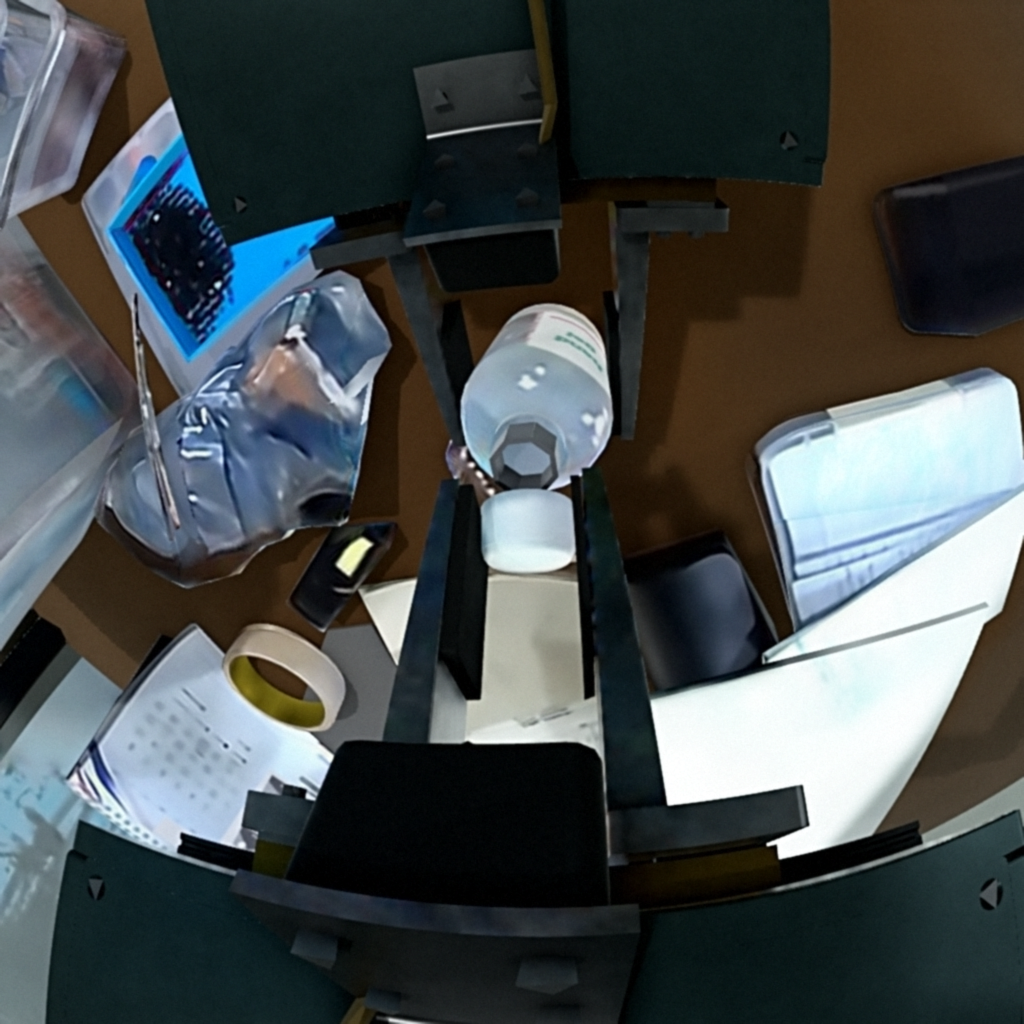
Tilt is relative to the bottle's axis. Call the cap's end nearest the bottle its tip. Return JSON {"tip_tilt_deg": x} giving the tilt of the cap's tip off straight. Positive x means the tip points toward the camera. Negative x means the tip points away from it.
{"tip_tilt_deg": 33}
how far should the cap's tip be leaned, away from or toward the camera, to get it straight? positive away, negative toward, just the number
+33°
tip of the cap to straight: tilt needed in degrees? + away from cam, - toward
+33°
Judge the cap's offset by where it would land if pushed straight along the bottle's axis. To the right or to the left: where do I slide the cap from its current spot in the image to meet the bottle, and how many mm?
To the left, 2.7 mm
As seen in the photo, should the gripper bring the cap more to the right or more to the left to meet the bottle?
It should bring it more to the left.
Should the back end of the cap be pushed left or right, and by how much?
Left, 12°
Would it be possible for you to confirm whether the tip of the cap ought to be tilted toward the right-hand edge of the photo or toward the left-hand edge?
It ought to be tilted toward the right-hand edge.
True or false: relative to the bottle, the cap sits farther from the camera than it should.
True
